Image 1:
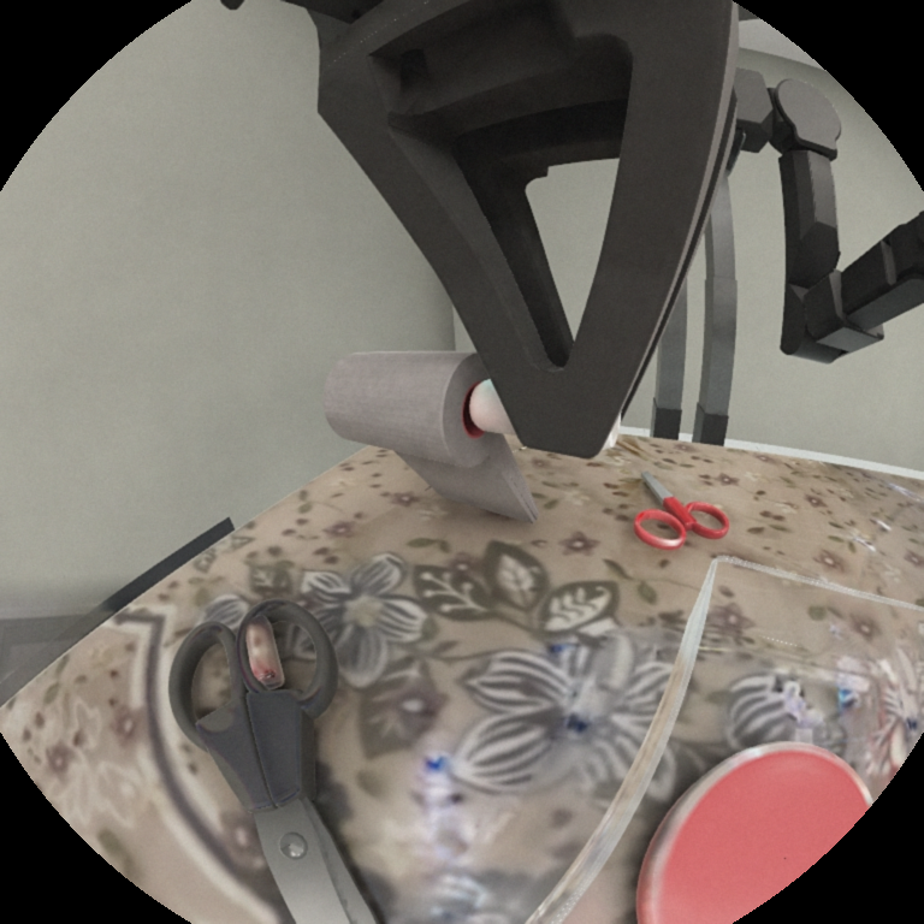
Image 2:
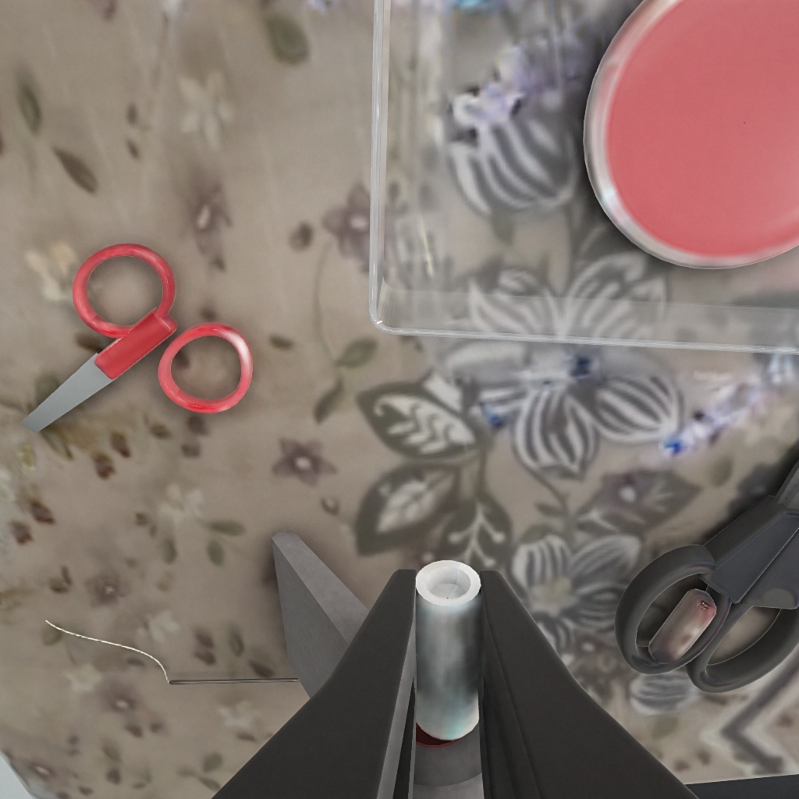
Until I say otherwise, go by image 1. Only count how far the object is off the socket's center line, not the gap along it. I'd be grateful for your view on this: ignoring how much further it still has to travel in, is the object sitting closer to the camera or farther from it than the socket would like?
closer

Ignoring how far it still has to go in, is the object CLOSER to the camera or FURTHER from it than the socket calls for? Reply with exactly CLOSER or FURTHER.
CLOSER

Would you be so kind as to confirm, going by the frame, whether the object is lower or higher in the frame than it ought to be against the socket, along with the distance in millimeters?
Higher, 1 mm

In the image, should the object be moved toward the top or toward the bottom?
Bottom
